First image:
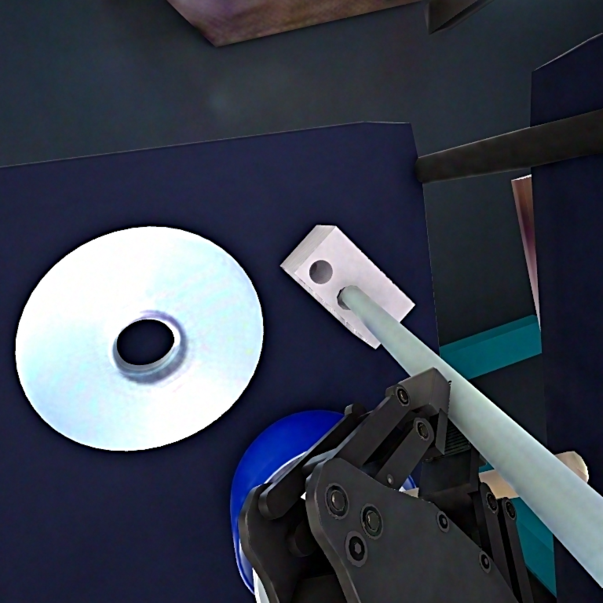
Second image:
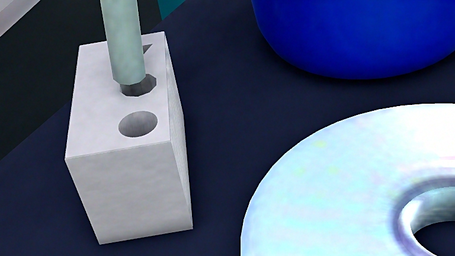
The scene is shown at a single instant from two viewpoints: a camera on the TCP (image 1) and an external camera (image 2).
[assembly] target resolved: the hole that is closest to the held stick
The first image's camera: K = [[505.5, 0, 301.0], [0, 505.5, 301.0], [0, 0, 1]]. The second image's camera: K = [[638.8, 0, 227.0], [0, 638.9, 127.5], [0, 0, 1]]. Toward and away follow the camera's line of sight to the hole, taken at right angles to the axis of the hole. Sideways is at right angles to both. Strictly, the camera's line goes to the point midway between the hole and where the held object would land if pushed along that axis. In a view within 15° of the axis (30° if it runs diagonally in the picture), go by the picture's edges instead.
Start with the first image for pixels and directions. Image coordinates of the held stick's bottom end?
[351, 295]

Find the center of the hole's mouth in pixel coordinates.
[348, 298]

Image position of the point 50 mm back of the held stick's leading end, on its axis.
[374, 317]

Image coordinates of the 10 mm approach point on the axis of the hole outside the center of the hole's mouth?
[353, 300]

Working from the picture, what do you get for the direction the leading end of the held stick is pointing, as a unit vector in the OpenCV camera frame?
[-0.13, -0.23, 0.96]

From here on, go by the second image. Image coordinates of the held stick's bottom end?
[129, 74]

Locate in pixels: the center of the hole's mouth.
[138, 84]

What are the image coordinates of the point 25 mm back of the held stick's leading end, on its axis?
[121, 18]

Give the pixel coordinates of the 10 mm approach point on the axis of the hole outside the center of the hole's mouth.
[132, 64]

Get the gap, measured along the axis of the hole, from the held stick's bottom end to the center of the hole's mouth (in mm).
6.7 mm

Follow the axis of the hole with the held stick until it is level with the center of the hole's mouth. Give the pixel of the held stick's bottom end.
[133, 88]

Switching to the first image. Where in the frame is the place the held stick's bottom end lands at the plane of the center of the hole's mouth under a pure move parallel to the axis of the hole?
[348, 293]

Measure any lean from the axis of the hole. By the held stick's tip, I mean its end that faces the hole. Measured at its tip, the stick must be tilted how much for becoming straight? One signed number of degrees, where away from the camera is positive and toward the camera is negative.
-2°

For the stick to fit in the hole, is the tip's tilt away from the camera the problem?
Yes

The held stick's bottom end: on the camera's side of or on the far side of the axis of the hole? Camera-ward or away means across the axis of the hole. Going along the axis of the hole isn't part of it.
Camera's side
